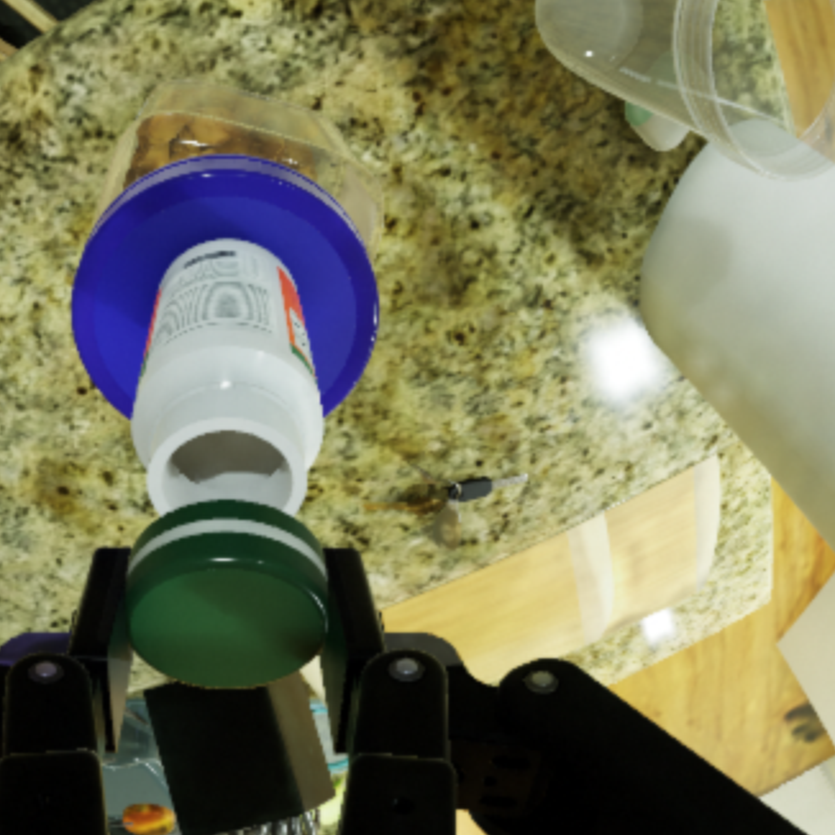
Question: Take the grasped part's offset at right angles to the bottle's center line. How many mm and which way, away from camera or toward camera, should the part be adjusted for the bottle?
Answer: 5.2 mm away from the camera.
